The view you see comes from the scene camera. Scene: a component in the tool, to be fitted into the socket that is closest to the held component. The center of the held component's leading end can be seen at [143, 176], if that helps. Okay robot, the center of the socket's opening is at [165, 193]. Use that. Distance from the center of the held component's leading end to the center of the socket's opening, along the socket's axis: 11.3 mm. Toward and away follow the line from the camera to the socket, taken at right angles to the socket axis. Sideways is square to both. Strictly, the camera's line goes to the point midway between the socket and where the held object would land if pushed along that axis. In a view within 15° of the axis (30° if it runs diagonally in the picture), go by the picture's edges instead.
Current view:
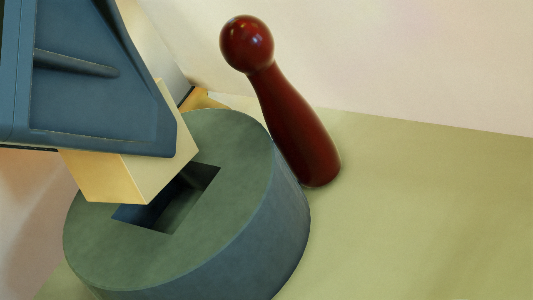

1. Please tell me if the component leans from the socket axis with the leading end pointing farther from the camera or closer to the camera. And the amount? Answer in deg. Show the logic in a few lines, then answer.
If it were straight, the component would be seen about 54° from end-on
It's seen about 65° from end-on
Its rear end leans 65 - 54 = 11° farther from the camera, so its leading end points closer to the camera
Answer: 11 deg closer

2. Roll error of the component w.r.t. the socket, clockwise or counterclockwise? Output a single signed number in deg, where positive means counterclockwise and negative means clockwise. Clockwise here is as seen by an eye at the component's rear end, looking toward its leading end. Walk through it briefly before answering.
Across its leading end, its midline runs from [116, 203] to [168, 150]
Matched to the socket, that would run from [113, 203] to [171, 150]
So it's rolled about 5° counterclockwise
Answer: 5

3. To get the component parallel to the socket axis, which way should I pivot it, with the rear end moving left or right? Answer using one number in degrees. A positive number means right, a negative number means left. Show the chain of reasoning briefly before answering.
Leading end at [143, 176]
10 mm back along its center line: [130, 152]
If it were straight, that would be at [128, 156]
The difference has a component of 3.6 px right
At about 3.07 px/mm, that's 3.6 / 3.07 = 1.2 mm
Its rear end leans asin(1.2 / 10) = 7° that way, so its leading end points left
Answer: -7

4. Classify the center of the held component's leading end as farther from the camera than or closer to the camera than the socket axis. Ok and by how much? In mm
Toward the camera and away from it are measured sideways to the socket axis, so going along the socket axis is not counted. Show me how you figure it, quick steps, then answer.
Leading end at [143, 176], socket at [165, 193]
Gap along the axis ≈ 11.3 mm
Pushed straight in, it lands at [159, 198]
Its miss has a component of 0.6 px closer to the camera
Scale that way ≈ 1.8 px/mm
Offset = 0.6 / 1.8 = 0.3 mm
Answer: 0.3 mm closer
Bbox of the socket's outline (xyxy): [110, 154, 221, 235]
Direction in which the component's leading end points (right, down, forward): [0.38, 0.81, 0.45]
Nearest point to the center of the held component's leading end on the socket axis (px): [149, 171]
